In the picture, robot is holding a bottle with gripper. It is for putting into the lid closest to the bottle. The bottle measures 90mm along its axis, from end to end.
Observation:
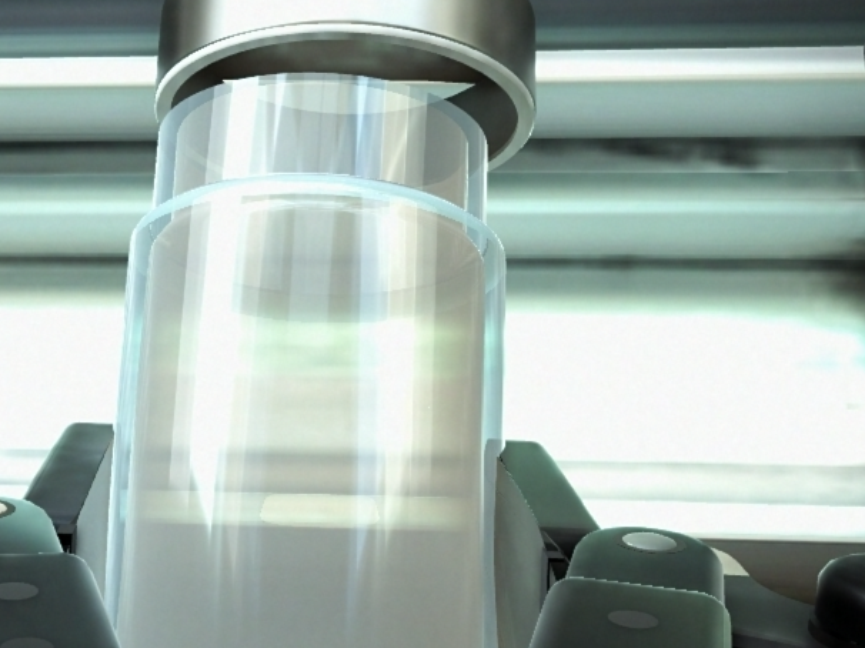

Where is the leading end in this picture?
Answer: (321, 147)
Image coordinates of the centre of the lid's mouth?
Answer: (342, 123)
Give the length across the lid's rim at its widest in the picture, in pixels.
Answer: 346
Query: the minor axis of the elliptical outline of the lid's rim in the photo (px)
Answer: 154
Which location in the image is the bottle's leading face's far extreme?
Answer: (320, 209)
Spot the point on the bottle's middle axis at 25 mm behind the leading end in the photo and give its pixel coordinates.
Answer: (312, 350)
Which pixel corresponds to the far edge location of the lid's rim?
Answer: (338, 192)
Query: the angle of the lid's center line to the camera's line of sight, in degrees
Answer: 64
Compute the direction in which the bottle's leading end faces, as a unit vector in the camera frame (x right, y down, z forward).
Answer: [0.06, -0.94, 0.33]
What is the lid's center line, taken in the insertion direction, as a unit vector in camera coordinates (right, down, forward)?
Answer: [0.06, -0.94, 0.33]
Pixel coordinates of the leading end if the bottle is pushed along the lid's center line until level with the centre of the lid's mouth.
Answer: (322, 130)
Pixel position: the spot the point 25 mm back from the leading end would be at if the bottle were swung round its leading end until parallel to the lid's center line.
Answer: (313, 349)
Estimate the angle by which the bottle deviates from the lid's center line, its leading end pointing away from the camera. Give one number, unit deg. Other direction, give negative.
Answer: 0
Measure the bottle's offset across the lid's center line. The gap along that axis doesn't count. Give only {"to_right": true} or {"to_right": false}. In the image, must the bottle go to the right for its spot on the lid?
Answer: {"to_right": true}
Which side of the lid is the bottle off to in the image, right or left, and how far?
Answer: Left, 2.3 mm
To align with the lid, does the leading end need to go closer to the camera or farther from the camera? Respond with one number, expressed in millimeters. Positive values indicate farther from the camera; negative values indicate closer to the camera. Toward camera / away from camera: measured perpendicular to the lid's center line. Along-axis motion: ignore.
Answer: -2.0
